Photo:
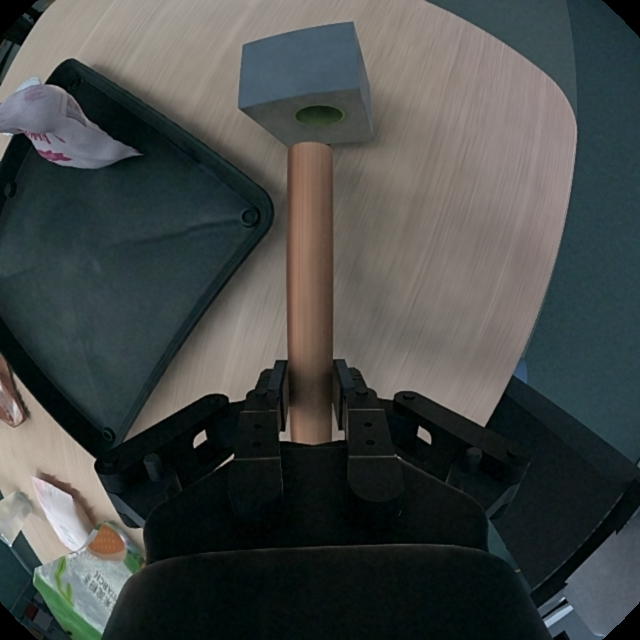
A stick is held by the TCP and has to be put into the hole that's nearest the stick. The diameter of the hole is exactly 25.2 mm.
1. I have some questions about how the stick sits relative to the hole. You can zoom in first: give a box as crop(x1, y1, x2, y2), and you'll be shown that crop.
crop(150, 50, 410, 310)
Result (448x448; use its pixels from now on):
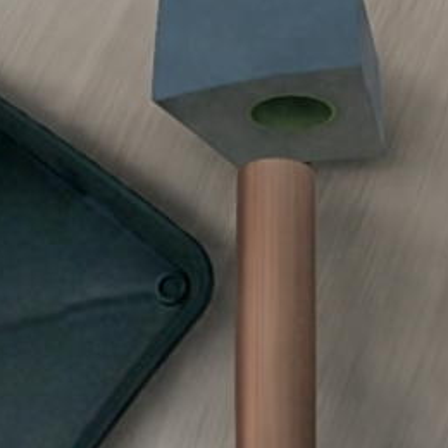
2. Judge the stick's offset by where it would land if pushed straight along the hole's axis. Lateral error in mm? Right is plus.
-5 mm
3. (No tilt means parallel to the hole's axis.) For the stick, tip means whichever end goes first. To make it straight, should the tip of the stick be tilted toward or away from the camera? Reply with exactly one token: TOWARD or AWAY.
TOWARD
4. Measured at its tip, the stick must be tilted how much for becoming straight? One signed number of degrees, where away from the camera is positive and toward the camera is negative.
-5°
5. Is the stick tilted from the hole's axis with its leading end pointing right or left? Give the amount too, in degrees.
1° right
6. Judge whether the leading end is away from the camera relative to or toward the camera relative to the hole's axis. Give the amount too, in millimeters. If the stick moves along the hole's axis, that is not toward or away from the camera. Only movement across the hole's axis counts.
2 mm toward
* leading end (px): [276, 172]
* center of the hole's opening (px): [291, 113]
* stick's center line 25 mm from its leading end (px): [275, 248]
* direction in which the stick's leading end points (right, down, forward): [0.00, -0.99, -0.15]
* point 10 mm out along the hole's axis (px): [291, 140]
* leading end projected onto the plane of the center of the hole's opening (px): [275, 111]
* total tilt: 5°
